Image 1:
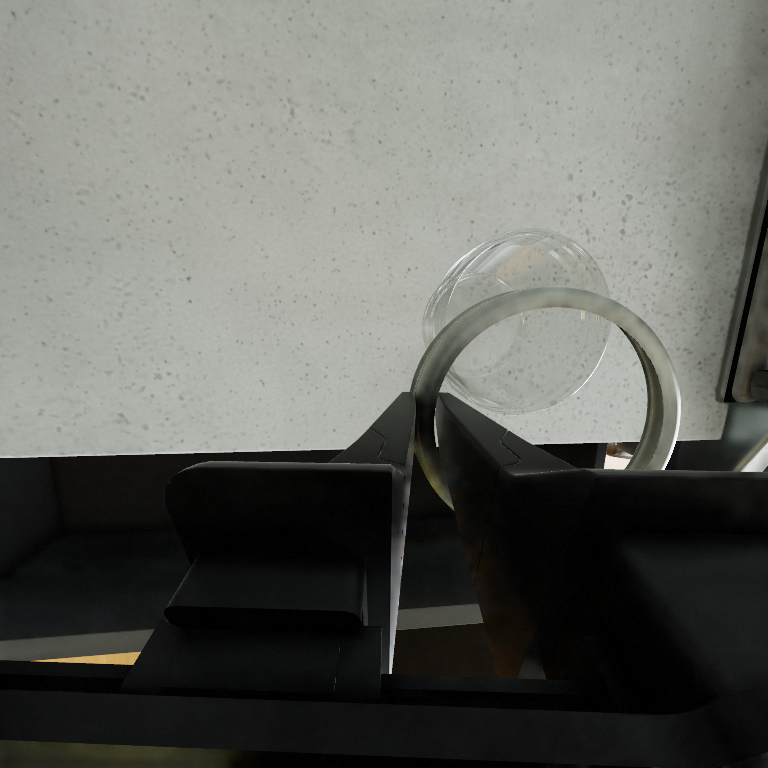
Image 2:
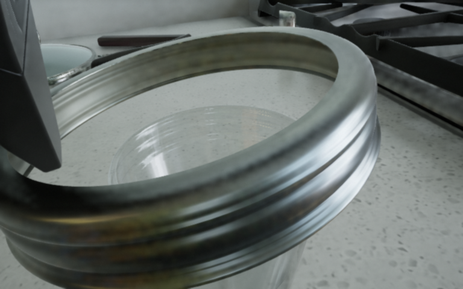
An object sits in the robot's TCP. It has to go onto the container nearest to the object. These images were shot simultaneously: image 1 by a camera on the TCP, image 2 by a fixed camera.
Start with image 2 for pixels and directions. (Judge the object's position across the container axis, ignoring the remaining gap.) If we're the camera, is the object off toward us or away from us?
toward us

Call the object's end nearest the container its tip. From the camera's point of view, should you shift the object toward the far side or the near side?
The far side

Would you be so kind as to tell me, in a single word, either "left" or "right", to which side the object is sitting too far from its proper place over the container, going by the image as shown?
left

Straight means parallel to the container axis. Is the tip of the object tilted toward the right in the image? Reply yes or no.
yes
